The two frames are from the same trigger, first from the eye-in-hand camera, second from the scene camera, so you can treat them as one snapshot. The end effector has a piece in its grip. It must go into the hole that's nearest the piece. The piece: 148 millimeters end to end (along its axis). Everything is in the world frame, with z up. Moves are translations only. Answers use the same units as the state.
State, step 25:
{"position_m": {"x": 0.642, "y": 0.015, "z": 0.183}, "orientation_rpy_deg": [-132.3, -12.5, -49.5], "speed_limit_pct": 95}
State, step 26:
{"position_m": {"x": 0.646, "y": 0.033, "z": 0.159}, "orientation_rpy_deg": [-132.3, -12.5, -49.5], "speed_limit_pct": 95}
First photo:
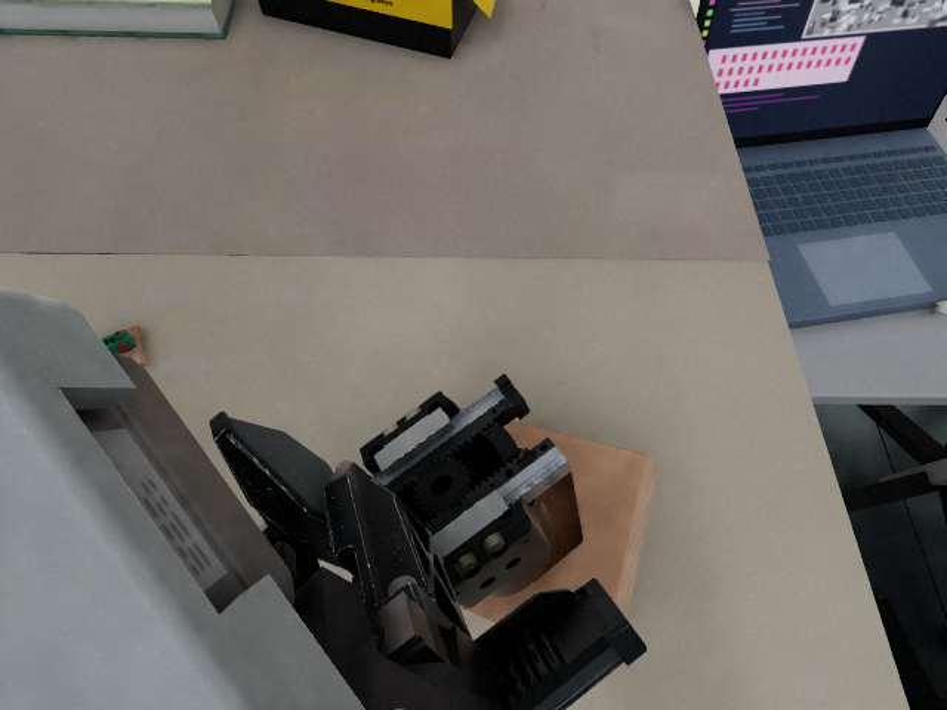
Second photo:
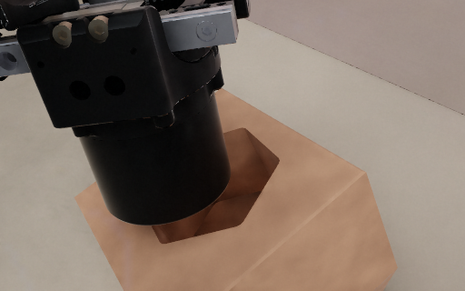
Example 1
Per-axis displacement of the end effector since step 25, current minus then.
{"x": 0.004, "y": 0.018, "z": -0.024}
